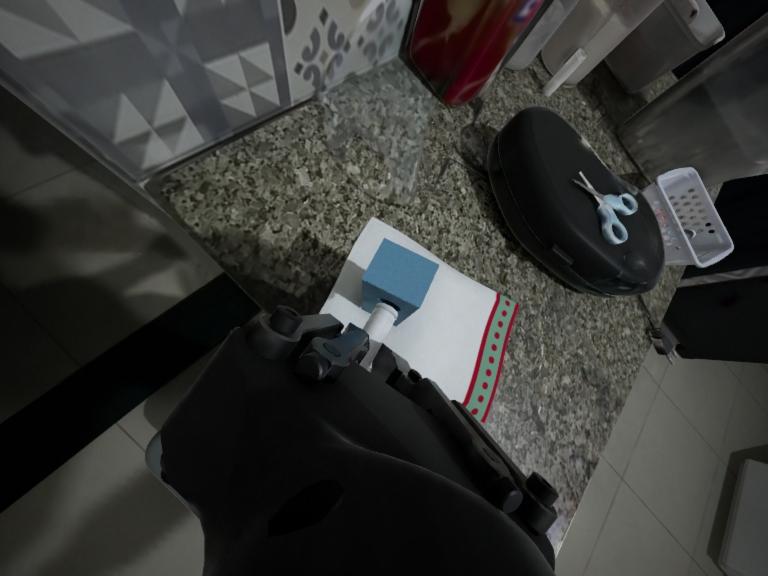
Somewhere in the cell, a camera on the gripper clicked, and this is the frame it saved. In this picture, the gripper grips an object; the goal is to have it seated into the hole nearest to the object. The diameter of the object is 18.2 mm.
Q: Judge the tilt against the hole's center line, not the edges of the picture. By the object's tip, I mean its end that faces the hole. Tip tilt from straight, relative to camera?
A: 10° away from the camera.
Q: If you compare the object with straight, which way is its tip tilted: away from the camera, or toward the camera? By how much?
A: Away from the camera, 10 degrees
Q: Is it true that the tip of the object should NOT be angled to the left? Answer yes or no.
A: no
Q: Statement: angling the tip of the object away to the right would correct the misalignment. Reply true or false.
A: false
